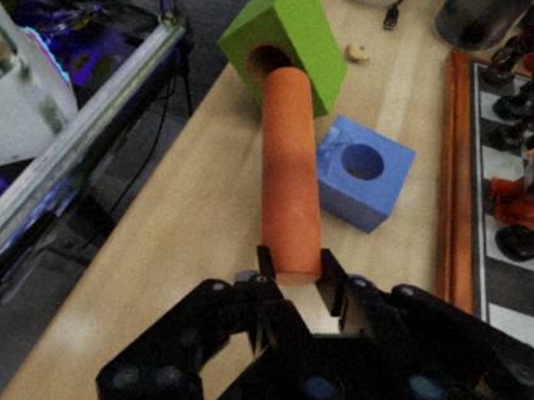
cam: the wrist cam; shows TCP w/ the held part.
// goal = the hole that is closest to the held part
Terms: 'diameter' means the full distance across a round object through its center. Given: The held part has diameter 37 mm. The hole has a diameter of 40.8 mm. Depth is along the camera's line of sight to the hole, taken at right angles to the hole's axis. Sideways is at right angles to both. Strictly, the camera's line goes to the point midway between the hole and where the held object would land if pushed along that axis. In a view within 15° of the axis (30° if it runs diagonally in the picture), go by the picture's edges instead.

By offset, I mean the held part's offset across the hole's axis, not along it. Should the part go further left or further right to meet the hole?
left

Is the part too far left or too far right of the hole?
right

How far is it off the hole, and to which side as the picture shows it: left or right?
17 mm to the right

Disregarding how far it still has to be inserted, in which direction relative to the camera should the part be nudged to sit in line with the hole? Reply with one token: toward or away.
away

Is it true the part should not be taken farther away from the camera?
No

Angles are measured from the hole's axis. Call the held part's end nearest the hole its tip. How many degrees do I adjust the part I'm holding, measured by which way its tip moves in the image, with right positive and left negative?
21°
